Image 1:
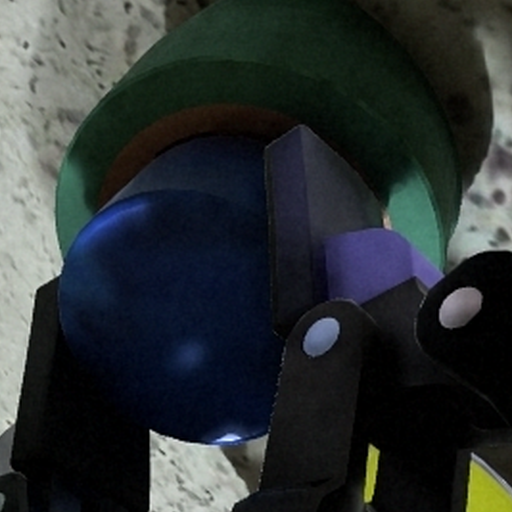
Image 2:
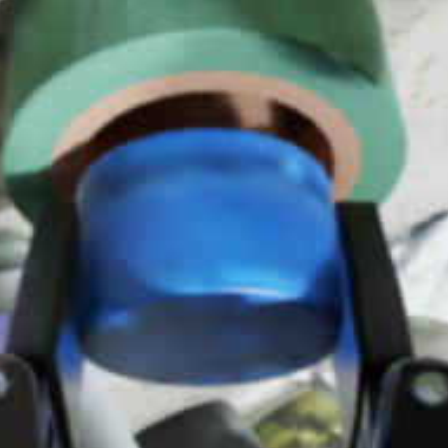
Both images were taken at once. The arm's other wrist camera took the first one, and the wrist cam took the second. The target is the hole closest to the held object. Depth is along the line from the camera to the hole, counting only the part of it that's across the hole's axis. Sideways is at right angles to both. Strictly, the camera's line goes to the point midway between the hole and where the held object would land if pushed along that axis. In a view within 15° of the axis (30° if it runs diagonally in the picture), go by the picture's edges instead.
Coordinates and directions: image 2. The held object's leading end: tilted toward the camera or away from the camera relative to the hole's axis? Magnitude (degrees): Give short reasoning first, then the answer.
Leading end at (203, 193)
20 mm back along its center line: (208, 307)
If it were straight, that would be at (210, 301)
The difference has a component of 6.0 px away from the camera
At about 3.05 px/mm, that's 6.0 / 3.05 = 2.0 mm
Its back end leans asin(2.0 / 20) = 6° that way, so its leading end points toward the camera
Answer: 6° toward
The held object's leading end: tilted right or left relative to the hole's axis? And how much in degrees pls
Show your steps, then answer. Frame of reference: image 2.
Leading end at (203, 193)
20 mm back along its center line: (208, 307)
If it were straight, that would be at (210, 301)
The difference has a component of 2.4 px left
At about 6.52 px/mm, that's 2.4 / 6.52 = 0.4 mm
Its back end leans asin(0.4 / 20) = 1° that way, so its leading end points right
Answer: 1° right
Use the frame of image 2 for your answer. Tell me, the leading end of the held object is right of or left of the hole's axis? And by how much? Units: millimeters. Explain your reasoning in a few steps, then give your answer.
Leading end at (203, 193), hole at (205, 176)
Gap along the axis ≈ 3.1 mm
Pushed straight in, it lands at (202, 178)
Its miss has a component of 3.5 px left
Scale that way ≈ 6.05 px/mm
Offset = 3.5 / 6.05 = 0.6 mm
Answer: 0.6 mm left
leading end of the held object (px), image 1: (239, 253)
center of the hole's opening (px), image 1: (242, 247)
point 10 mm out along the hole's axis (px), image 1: (228, 277)
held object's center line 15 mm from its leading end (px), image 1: (212, 292)
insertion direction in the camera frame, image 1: [0.22, -0.48, 0.85]
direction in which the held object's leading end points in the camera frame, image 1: [0.27, -0.40, 0.88]
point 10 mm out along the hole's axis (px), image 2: (209, 227)
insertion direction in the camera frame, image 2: [-0.01, -0.87, 0.49]
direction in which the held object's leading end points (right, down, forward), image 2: [0.00, -0.91, 0.41]
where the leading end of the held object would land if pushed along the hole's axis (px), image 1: (243, 244)
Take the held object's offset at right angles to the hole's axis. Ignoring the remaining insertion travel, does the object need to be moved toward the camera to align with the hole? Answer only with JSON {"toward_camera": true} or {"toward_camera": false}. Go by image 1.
{"toward_camera": false}
